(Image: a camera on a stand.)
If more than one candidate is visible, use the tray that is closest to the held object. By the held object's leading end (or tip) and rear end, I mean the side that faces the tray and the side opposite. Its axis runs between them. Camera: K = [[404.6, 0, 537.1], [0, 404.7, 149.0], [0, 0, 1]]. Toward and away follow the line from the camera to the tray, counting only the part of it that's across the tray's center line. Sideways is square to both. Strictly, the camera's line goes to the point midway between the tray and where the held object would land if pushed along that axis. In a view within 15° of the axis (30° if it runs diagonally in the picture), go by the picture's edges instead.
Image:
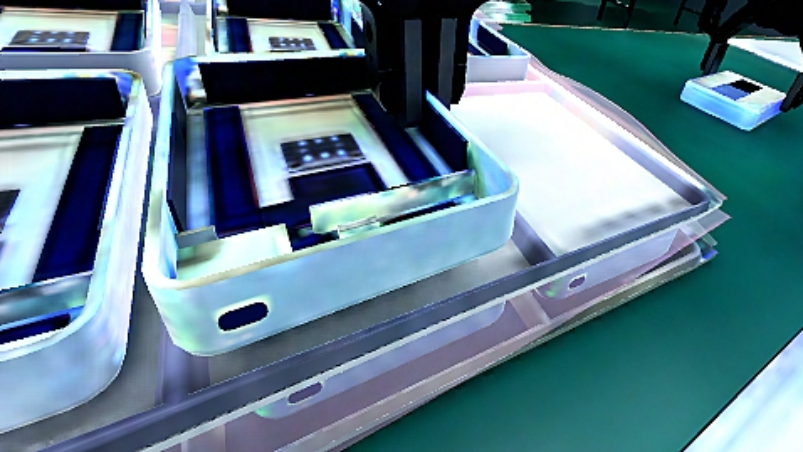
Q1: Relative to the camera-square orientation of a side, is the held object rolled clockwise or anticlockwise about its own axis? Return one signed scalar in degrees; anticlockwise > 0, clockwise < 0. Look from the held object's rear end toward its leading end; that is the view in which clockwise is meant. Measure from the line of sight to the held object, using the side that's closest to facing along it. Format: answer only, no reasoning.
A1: 9

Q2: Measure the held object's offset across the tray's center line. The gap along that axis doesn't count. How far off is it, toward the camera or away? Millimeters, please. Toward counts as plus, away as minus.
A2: +8.7 mm

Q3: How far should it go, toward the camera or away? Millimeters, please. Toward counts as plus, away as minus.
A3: -8.7 mm

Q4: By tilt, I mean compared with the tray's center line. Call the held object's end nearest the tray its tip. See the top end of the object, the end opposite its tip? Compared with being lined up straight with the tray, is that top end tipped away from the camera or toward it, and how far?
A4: Away from the camera, 2 degrees.

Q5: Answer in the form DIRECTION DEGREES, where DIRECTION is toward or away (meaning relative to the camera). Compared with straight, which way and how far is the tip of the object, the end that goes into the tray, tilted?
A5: toward 2

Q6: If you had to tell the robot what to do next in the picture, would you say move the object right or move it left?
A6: I'd say move it right.

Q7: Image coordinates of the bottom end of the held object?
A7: (328, 169)

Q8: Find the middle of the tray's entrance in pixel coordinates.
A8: (348, 170)

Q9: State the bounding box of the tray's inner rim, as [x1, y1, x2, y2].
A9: [184, 88, 550, 396]

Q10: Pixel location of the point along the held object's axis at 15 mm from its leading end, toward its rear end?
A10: (323, 124)

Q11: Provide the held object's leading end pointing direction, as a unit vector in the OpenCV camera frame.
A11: [-0.15, 0.86, 0.49]

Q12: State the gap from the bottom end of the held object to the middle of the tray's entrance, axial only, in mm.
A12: 6.7 mm

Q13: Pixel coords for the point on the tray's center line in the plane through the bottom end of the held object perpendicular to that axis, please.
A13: (348, 153)

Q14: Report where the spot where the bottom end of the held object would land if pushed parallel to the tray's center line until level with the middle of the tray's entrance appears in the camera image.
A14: (329, 187)
